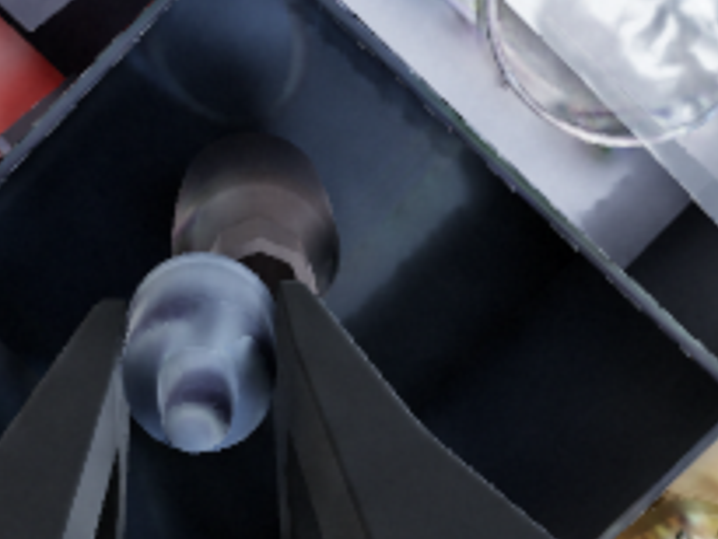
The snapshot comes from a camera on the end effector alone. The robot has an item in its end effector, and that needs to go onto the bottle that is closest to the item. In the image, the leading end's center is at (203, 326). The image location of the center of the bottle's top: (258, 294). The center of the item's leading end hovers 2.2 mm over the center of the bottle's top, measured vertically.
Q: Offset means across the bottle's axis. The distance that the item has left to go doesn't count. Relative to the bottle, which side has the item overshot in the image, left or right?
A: Left

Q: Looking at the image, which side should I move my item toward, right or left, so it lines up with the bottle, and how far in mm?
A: Right, 6.0 mm

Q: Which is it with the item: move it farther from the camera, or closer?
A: Move it closer to the camera, 2.9 mm.

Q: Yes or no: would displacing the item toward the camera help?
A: Yes

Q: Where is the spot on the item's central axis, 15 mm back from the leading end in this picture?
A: (199, 388)

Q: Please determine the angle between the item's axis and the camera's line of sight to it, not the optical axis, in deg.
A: 22

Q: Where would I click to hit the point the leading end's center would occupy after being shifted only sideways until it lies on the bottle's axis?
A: (259, 301)

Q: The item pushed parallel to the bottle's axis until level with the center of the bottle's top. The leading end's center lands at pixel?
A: (204, 318)

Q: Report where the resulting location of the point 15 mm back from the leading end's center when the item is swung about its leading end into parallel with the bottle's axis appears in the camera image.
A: (198, 388)
